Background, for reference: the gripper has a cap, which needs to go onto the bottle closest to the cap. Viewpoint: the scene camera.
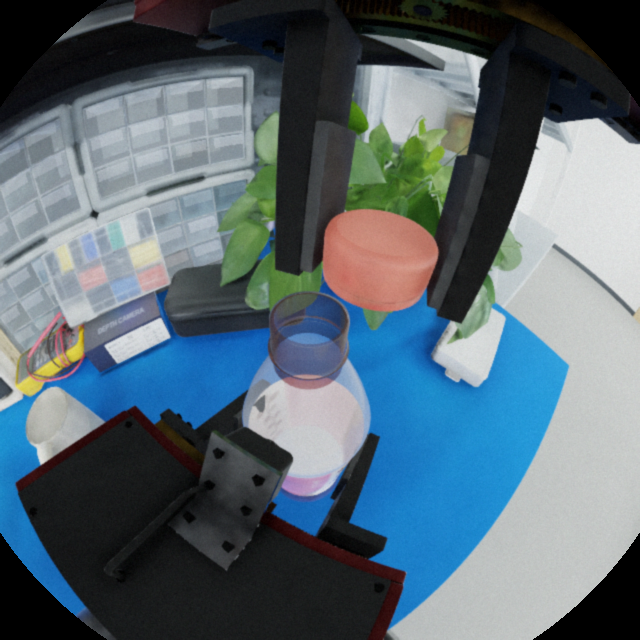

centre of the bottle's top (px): (309, 316)
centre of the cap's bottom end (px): (374, 275)
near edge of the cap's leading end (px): (374, 312)
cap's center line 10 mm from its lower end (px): (381, 246)
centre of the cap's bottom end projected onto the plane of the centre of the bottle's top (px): (365, 313)
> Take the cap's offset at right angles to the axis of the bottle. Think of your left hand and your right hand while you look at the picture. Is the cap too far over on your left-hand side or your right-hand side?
It's too far over on the right-hand side.
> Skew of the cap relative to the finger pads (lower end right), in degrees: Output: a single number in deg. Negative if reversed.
0
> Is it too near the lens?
No
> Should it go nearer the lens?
Yes
